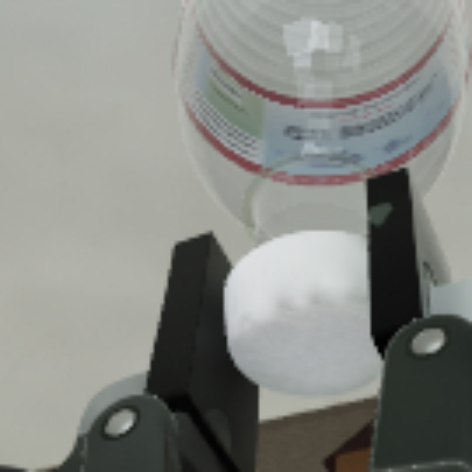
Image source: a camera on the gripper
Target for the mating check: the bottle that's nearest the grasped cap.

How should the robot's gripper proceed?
Swing the grasped cap's rear end 4° left and 6° to the near side, pivoting on its leading end. Shift the grasped cap 9.2 mm to the far side. Then push it straight on.
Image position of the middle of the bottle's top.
(316, 251)
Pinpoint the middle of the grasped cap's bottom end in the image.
(315, 290)
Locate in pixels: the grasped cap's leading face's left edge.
(224, 295)
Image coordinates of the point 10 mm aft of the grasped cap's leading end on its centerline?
(319, 341)
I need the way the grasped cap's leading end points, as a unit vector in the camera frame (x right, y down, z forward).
[-0.03, -0.77, 0.64]
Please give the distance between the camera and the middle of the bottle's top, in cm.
17.9 cm
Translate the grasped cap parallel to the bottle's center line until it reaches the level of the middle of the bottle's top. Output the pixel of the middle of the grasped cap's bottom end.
(315, 211)
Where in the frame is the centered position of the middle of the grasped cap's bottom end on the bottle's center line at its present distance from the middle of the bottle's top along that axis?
(316, 330)
